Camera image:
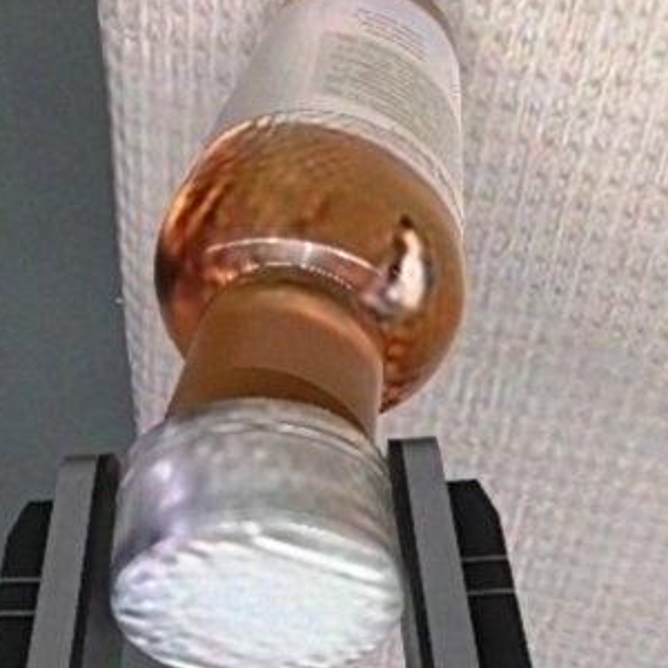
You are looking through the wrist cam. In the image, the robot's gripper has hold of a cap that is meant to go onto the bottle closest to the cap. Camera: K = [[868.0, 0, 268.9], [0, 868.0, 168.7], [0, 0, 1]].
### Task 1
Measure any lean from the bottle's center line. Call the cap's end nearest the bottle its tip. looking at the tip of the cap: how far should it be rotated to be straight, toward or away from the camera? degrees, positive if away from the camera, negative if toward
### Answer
+2°

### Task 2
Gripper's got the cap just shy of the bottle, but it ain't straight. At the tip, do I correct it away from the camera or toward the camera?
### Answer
Away

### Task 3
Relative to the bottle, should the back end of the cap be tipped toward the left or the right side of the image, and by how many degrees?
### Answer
Toward the left side, 13 degrees

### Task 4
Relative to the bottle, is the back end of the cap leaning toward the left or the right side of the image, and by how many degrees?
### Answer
Toward the right side, 13 degrees

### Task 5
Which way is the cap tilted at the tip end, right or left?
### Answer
Left
